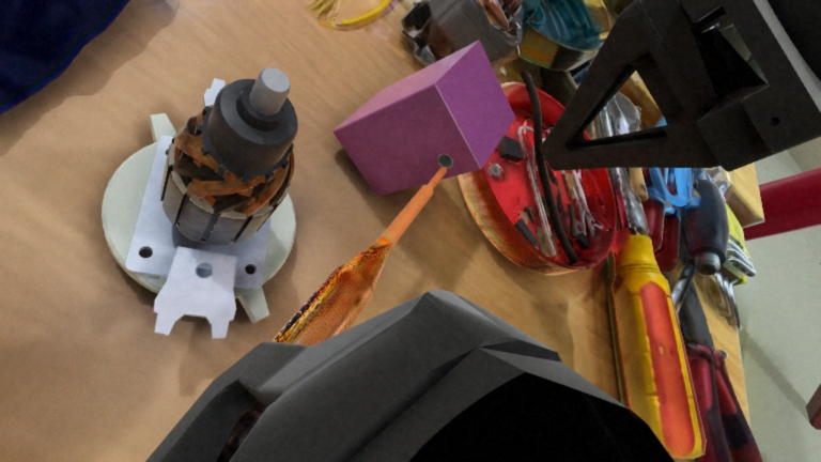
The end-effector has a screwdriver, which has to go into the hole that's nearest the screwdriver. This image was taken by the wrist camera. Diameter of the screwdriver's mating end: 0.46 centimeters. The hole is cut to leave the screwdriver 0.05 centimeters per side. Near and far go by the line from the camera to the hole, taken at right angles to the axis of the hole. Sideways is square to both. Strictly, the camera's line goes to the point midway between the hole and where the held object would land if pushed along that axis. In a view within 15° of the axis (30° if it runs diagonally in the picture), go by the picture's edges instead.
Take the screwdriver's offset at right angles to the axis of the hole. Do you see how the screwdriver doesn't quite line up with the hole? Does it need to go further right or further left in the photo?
It needs to go further left.
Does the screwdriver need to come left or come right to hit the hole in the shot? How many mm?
Left, 2 mm
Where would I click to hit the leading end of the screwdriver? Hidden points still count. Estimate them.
(445, 167)
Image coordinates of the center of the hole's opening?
(445, 161)
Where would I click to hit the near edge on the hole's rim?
(449, 156)
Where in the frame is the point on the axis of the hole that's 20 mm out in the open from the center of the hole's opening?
(420, 193)
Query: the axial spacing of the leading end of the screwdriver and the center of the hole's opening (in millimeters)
2
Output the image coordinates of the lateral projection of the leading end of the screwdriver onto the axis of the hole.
(442, 164)
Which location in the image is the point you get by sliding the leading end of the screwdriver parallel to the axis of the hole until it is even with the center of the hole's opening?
(448, 163)
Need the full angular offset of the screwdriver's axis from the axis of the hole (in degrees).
3
